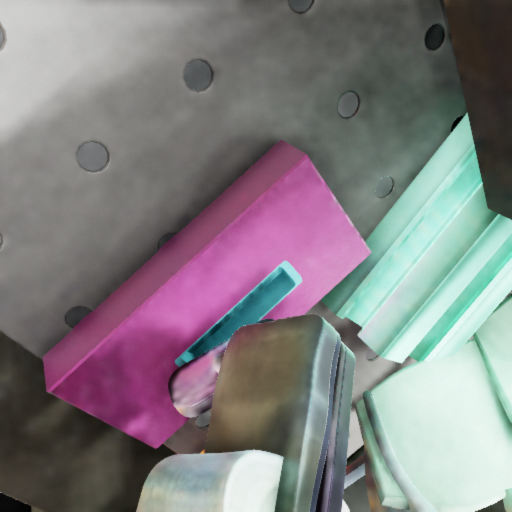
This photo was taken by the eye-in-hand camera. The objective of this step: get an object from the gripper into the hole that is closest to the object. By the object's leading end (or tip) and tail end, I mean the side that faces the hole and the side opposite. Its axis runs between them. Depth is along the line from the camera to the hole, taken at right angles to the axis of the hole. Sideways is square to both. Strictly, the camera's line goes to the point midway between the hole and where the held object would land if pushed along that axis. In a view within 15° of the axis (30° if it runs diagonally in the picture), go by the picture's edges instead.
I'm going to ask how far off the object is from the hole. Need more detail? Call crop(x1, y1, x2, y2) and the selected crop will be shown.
crop(70, 242, 340, 512)
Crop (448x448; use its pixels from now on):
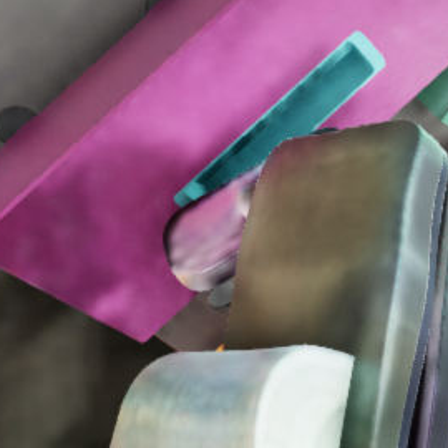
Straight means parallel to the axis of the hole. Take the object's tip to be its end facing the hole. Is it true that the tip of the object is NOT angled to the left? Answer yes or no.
yes
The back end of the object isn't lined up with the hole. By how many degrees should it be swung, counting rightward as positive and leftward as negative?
+5°
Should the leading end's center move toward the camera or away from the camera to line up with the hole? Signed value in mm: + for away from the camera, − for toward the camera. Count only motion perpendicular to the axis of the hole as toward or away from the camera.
0
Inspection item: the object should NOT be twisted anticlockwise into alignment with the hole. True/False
False
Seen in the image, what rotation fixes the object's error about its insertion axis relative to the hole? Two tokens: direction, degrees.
anticlockwise 12
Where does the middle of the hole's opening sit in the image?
(281, 129)
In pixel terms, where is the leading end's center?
(252, 177)
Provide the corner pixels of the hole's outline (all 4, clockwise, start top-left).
(182, 191), (350, 39), (377, 69), (216, 216)
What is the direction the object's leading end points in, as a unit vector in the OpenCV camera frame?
[-0.34, -0.49, 0.80]
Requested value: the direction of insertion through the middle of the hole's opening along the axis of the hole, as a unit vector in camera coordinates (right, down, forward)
[-0.41, -0.45, 0.79]
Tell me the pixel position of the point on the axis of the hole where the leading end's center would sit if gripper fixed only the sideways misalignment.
(294, 147)
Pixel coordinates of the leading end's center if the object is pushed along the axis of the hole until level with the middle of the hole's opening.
(241, 158)
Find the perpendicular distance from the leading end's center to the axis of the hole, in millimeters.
7
